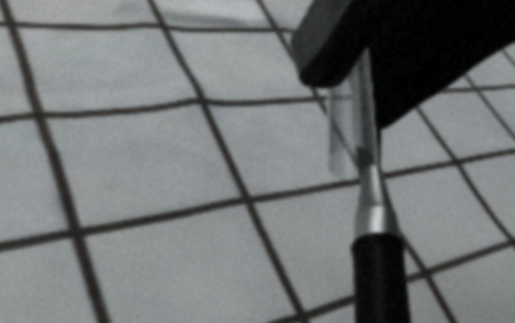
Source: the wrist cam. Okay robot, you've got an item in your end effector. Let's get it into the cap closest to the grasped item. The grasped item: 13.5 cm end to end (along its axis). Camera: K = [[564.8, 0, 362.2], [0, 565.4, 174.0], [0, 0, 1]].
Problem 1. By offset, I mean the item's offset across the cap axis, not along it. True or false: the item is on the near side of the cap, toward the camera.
True
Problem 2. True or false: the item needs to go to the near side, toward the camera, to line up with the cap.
False
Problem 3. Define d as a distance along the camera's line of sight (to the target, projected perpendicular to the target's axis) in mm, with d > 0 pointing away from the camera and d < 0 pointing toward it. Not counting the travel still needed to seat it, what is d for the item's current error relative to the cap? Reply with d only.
-5.2
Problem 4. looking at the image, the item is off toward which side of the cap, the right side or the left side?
the right side
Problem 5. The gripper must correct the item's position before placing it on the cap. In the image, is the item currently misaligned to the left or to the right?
To the right
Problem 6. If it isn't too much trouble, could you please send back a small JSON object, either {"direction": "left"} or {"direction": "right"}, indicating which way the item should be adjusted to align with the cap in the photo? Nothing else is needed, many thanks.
{"direction": "left"}
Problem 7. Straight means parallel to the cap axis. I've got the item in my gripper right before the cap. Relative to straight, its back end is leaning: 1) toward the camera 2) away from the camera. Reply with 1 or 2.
2
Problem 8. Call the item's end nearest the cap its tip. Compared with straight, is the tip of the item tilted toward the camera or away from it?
The tip is tilted 4° toward the camera.
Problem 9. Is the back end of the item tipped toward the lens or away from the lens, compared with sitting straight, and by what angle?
Away from the lens, 4°
